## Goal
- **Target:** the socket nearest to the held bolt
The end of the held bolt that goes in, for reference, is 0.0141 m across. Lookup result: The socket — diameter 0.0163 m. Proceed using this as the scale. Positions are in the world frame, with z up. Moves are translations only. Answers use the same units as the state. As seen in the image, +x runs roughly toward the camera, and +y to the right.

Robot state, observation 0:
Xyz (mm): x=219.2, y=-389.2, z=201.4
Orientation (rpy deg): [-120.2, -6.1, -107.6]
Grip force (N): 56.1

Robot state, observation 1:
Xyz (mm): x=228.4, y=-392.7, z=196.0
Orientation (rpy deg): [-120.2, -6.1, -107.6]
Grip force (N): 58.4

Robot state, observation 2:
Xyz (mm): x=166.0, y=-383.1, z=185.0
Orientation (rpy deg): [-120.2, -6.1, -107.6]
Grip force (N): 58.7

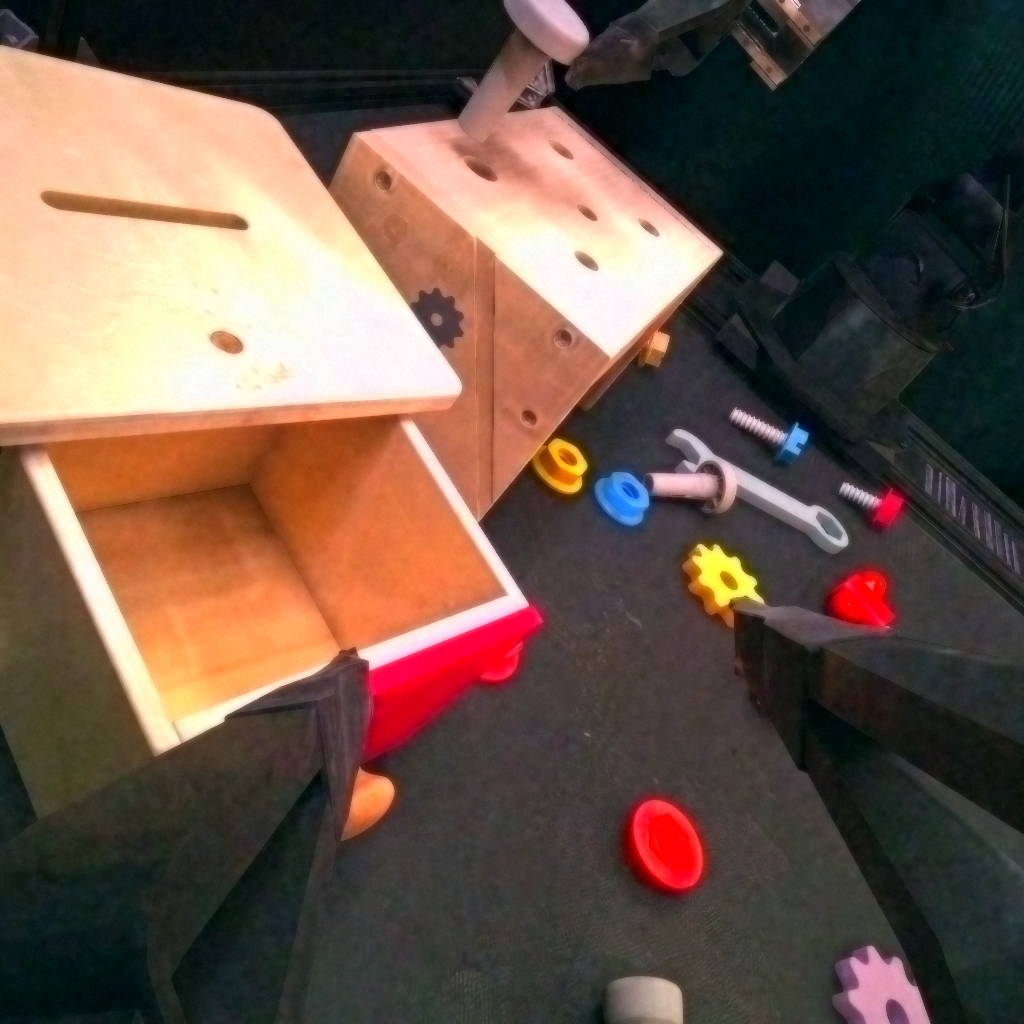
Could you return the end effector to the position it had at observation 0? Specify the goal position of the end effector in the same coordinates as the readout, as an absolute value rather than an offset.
x=219.2, y=-389.2, z=201.4
